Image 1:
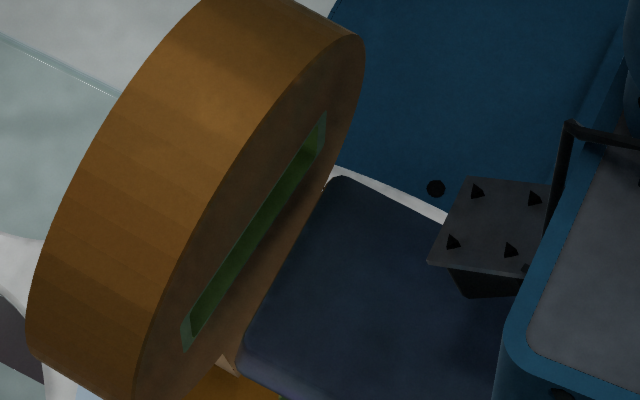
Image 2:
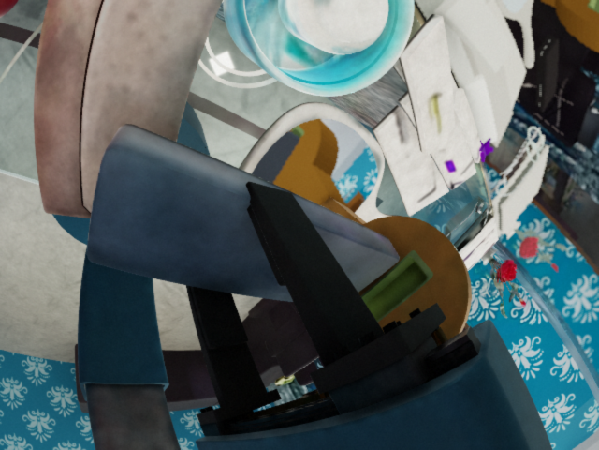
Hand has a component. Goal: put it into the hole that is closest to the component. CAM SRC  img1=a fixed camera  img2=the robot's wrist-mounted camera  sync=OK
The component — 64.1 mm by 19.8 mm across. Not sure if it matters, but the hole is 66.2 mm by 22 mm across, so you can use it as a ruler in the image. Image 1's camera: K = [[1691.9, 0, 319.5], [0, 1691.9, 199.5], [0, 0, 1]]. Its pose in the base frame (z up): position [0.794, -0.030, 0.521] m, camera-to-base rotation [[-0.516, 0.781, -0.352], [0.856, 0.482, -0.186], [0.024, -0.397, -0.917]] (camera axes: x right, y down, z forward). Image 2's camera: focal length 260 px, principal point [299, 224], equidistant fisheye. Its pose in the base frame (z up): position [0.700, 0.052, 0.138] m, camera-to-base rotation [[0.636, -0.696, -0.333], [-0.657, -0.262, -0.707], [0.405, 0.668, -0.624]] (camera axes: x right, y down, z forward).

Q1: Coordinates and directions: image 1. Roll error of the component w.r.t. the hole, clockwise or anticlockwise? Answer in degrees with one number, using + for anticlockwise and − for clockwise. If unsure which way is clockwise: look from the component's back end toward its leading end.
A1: -6.1

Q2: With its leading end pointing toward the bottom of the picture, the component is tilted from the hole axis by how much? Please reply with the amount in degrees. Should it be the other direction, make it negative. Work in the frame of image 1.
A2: 2.4

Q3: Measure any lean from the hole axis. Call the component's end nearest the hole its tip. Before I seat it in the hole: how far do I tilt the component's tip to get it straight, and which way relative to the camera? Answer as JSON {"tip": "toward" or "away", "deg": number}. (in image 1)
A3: {"tip": "away", "deg": 7.1}

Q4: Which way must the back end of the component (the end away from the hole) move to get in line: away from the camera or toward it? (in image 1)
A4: Toward it

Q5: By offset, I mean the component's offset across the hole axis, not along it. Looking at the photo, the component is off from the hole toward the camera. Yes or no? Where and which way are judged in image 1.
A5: No

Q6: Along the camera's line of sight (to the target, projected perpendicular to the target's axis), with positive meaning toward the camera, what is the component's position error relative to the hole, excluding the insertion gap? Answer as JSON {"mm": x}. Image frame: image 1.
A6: {"mm": -21}

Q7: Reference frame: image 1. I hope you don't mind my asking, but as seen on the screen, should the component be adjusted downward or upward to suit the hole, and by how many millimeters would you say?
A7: Upward, 5 mm
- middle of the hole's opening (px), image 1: [255, 230]
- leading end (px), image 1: [281, 267]
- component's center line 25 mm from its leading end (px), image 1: [358, 307]
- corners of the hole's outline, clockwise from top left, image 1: [318, 122], [316, 155], [192, 340], [189, 313]
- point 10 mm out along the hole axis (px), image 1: [286, 248]
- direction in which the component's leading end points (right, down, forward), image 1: [-0.89, -0.46, 0.06]
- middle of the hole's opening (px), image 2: [385, 295]
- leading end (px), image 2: [364, 274]
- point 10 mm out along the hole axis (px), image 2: [379, 295]
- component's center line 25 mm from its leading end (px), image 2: [343, 269]
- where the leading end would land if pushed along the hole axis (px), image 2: [368, 275]
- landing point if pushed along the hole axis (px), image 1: [259, 254]
